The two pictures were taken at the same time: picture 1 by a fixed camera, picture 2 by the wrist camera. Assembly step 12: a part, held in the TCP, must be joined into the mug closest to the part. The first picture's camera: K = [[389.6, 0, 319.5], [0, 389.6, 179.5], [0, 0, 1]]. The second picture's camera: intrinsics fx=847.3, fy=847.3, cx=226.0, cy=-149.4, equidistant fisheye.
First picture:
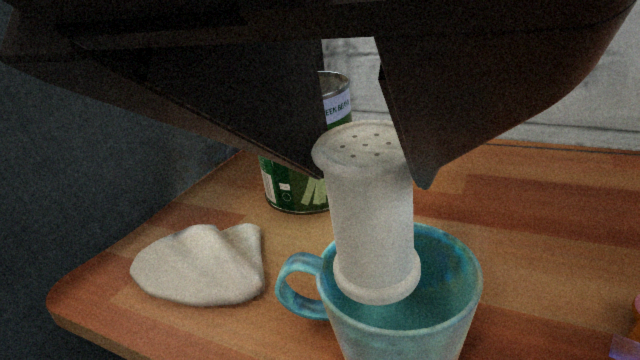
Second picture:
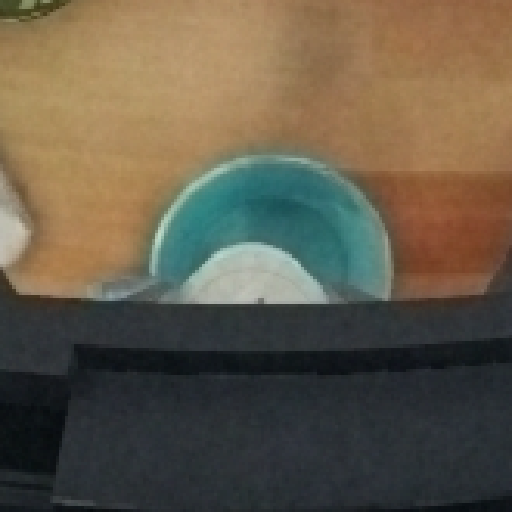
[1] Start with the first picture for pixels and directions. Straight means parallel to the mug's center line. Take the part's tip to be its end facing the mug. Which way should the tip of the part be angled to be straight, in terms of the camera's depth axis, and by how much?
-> Toward the camera, 5°
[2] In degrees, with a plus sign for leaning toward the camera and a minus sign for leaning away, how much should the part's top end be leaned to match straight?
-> -5°
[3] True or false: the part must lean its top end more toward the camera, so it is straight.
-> False
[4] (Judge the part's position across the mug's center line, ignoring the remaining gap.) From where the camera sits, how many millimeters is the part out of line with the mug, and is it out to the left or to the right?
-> 7 mm, to the left
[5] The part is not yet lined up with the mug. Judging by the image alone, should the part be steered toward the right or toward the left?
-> Toward the right
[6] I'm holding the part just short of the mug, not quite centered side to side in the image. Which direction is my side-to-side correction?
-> Rightward.
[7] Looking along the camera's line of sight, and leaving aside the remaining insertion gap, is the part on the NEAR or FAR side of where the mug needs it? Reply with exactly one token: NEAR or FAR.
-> NEAR
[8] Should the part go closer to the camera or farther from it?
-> Farther
